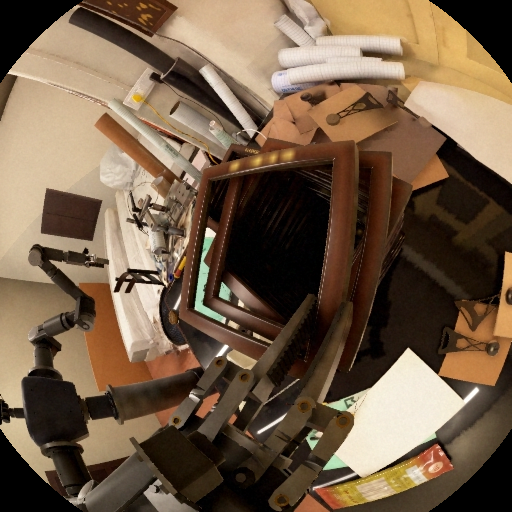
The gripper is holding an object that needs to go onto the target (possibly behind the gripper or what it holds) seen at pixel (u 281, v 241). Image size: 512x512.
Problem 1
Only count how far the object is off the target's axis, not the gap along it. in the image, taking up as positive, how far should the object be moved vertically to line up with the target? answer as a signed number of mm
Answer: +14.4 mm

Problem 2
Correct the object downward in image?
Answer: No

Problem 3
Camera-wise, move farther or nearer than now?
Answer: Nearer

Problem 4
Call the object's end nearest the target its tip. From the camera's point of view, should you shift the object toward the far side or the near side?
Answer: The near side

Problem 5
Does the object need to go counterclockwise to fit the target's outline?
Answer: No

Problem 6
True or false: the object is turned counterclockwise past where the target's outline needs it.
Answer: True
